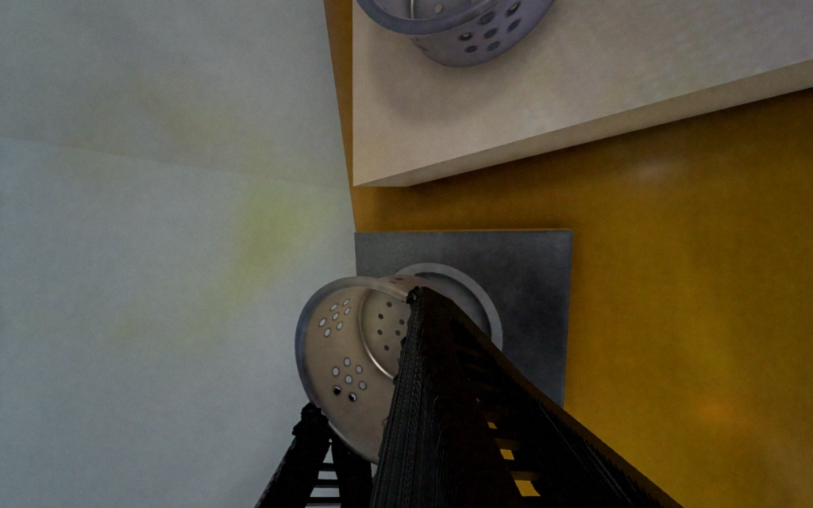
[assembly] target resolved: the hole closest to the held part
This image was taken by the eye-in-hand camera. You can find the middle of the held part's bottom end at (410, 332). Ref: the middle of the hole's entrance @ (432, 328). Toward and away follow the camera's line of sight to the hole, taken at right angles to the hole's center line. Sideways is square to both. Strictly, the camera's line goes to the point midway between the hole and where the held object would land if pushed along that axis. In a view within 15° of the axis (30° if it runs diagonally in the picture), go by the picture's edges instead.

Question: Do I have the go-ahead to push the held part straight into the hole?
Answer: Not yet. Tilt the held part's back end 3° left, pivoting on its leading end. Move the held part 6 mm right and 6 mm away from the camera. Then guide it straight in.
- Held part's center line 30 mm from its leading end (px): (378, 368)
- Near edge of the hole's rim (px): (470, 290)
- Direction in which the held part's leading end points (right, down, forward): [0.41, -0.17, 0.90]
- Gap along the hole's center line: 29 mm
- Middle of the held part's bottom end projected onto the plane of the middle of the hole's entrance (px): (431, 313)
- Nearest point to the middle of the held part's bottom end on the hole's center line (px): (411, 350)
